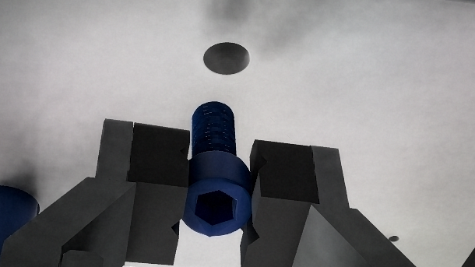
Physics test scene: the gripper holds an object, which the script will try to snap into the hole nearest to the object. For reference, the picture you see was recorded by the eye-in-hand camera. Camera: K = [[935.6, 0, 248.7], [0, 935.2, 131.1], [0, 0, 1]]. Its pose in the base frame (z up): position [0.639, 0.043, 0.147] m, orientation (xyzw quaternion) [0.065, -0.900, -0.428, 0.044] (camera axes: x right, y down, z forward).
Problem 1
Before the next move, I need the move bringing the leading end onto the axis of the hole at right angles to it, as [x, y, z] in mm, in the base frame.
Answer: [-2.2, -4.3, 0.0]
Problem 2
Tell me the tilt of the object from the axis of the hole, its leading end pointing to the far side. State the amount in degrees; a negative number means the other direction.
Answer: 18
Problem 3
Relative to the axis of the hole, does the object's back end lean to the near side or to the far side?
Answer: Near side
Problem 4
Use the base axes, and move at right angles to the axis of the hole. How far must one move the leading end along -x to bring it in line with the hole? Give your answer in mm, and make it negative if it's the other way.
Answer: 2.2
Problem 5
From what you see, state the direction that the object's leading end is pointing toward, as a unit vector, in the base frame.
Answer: [-0.02, 0.31, -0.95]
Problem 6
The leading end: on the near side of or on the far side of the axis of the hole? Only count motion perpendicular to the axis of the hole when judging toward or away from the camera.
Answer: Far side
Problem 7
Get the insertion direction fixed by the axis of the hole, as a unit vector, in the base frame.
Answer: [0.00, 0.00, -1.00]
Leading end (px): [213, 117]
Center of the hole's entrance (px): [226, 59]
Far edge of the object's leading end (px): [213, 135]
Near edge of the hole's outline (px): [226, 42]
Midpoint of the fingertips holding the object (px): [215, 158]
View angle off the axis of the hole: 47 deg
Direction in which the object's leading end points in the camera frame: [-0.05, -0.54, 0.84]
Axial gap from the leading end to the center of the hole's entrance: 11.6 mm
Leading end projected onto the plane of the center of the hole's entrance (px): [213, 72]
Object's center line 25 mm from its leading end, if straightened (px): [212, 227]
